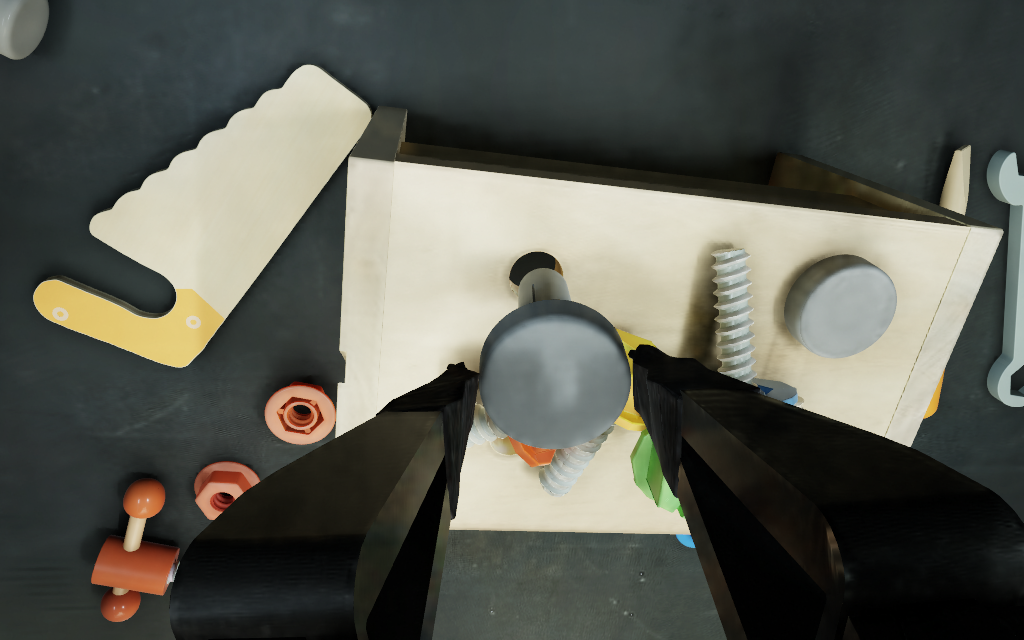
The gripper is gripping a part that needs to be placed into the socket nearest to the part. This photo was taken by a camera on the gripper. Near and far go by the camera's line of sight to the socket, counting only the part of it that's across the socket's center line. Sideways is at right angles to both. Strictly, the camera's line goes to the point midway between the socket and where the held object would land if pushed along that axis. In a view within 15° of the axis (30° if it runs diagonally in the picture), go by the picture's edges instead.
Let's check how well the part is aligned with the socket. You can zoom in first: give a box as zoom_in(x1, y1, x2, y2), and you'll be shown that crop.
zoom_in(480, 230, 640, 390)
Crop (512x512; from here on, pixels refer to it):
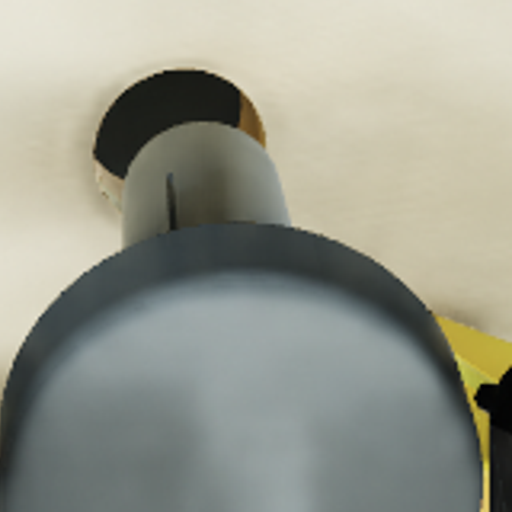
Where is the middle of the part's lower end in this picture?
(201, 194)
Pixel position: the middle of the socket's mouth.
(180, 151)
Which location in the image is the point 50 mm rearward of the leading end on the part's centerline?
(236, 470)
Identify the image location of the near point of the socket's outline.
(145, 77)
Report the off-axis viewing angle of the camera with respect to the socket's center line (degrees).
22.7°
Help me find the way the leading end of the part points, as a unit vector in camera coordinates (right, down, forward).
[-0.01, -0.41, 0.91]
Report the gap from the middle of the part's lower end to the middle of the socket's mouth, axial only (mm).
11.3 mm
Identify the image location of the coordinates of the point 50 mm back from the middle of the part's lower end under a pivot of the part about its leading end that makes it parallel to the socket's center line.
(329, 464)
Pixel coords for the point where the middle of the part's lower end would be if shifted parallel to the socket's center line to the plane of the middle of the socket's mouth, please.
(180, 150)
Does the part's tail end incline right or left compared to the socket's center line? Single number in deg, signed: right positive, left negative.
-6.7
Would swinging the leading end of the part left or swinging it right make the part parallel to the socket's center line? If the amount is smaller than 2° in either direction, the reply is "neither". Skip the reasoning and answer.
Left
